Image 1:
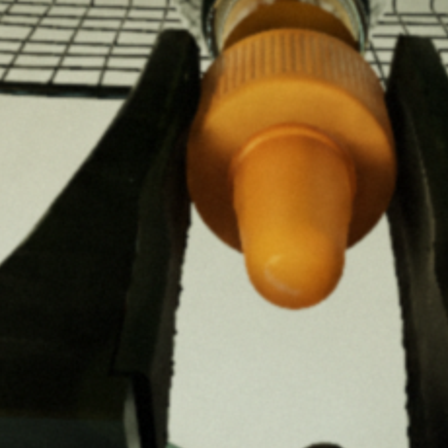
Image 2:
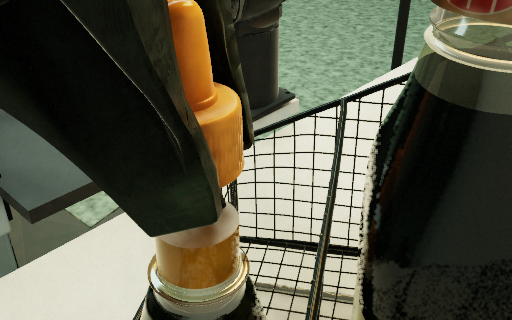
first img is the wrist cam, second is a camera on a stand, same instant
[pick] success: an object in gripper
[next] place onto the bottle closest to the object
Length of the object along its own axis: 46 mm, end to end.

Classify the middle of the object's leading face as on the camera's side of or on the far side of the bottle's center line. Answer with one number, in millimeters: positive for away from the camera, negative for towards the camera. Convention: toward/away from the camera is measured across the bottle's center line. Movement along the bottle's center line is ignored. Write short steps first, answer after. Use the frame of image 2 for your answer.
Image 2: leading end at x=187, y=164, bottle at x=196, y=220
Image 1: leading end at x=289, y=121, bottle at x=290, y=70
Let g be the gap along the axis, d the offset away from image 2's camera, and s the offset to the right in image 2
s ≈ -1.3 mm
In image 2 it looks 15.5 mm out along the axis: 0.79 g + 0.61 d = 15.5
In image 1 it looks -0.9 mm across the axis (right is positive): -0.98 d - 0.22 s = -0.9
Solving: g = 18.7 mm, d = 1.2 mm
Answer: +1.2
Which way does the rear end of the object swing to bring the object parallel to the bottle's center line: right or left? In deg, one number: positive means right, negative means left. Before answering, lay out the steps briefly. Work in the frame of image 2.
Leading end at x=187, y=164
30 mm back along its center line: x=180, y=63
If it were straight, that would be at x=180, y=63
The difference has a component of 0.3 px right
At about 4.0 px/mm, that's 0.3 / 4.0 = 0.1 mm
Its rear end leans asin(0.1 / 30) = 0° that way
Answer: 0
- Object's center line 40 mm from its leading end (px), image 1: x=296, y=257
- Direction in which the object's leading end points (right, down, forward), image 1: [0.01, -0.38, 0.93]
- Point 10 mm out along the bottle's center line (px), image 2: x=194, y=192
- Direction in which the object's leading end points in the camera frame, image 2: [0.00, 0.85, 0.52]
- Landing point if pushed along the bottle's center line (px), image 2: x=191, y=217
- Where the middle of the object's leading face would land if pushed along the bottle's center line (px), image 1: x=285, y=78
